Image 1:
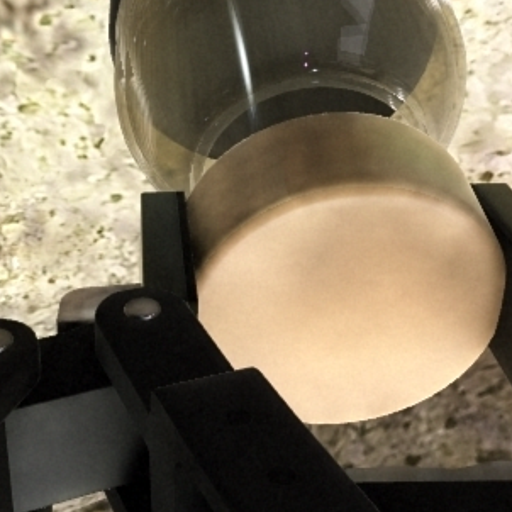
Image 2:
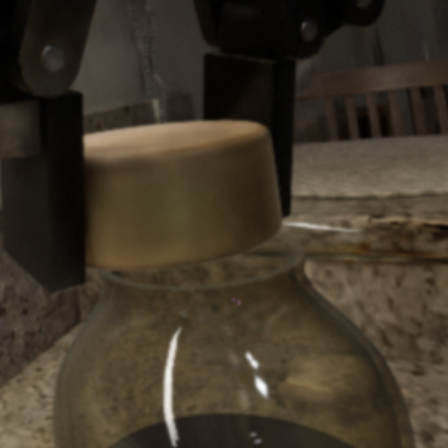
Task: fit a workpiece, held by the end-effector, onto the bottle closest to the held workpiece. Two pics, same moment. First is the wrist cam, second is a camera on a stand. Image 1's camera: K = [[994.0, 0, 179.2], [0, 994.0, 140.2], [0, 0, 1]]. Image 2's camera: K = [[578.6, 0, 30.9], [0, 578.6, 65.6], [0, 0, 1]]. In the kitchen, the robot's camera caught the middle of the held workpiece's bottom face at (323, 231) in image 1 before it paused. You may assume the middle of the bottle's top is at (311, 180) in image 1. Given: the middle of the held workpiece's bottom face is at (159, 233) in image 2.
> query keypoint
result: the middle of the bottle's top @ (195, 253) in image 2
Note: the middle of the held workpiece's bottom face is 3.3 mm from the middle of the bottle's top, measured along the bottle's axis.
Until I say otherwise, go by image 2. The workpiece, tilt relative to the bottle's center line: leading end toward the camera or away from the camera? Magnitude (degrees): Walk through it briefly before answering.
If it were straight, the workpiece would be seen about 76° from end-on
It's seen about 74° from end-on
Its back end leans 76 - 74 = 2° toward the camera, so its leading end points away from the camera
So: Away, 2 degrees

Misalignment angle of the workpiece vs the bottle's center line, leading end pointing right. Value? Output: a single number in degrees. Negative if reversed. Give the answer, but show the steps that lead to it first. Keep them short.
Leading end at (159, 233)
20 mm back along its center line: (146, 141)
If it were straight, that would be at (145, 141)
The difference has a component of 0.8 px right
At about 4.67 px/mm, that's 0.8 / 4.67 = 0.2 mm
Its back end leans asin(0.2 / 20) = 1° that way, so its leading end points left
So: -1

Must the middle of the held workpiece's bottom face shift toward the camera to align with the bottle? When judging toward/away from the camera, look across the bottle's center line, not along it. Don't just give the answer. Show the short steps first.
Image 2: leading end at (159, 233), bottle at (195, 253)
Image 1: leading end at (323, 231), bottle at (311, 180)
Let g be the gap along the axis, d the offset away from image 2's camera, and s the offset to the right in image 2
s ≈ -6.8 mm
In image 2 it looks 4.6 mm out along the axis: 0.96 g + 0.28 d + 0.01 s = 4.6
In image 1 it looks -0.2 mm across the axis (right is positive): -0.8 d - 0.6 s = -0.2
Solving: g = 3.3 mm, d = 5.4 mm
So: Yes
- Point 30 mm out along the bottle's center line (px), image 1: (343, 306)
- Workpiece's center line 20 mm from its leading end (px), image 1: (345, 313)
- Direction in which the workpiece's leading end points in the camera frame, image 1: [-0.05, -0.55, 0.84]
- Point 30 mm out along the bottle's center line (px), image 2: (173, 107)
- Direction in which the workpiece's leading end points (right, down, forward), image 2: [0.13, 0.99, -0.03]
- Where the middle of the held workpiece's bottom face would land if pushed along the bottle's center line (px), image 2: (161, 248)
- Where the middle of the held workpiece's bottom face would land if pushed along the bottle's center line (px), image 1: (320, 219)
